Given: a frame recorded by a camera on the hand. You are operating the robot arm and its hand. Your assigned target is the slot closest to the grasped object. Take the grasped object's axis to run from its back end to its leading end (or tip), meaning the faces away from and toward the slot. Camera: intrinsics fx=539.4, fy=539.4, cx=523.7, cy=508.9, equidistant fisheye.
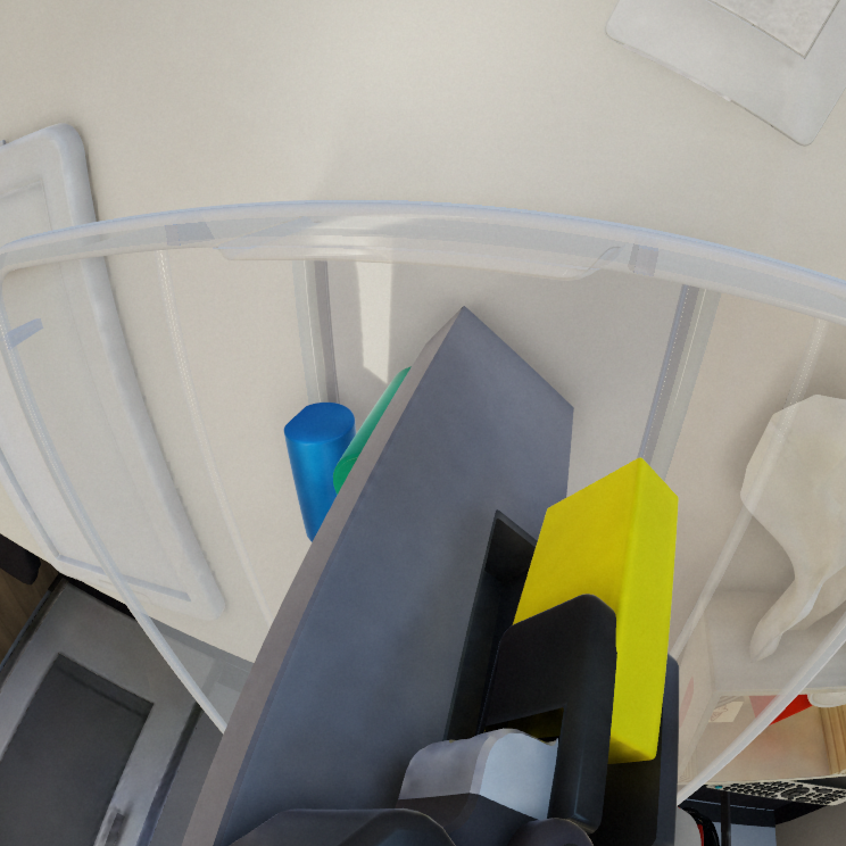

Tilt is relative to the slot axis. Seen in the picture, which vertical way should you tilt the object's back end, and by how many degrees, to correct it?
Up, 5.0°

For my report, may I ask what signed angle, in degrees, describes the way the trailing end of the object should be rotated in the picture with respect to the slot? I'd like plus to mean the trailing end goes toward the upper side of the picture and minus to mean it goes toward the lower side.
+5.0°

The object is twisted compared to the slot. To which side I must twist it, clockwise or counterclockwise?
Counterclockwise

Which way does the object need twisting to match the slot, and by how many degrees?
Counterclockwise, 1.9°

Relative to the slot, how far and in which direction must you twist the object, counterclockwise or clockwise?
Twist it 1.9° counterclockwise.

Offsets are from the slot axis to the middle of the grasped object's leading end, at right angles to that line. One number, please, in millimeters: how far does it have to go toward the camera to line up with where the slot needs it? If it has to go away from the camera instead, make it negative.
+2.7 mm

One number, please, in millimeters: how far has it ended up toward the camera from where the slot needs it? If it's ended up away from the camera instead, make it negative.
-2.7 mm

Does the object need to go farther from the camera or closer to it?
Closer to the camera, by 2.7 mm.

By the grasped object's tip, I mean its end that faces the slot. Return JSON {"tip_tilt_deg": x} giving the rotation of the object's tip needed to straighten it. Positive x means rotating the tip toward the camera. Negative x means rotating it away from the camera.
{"tip_tilt_deg": 5.9}
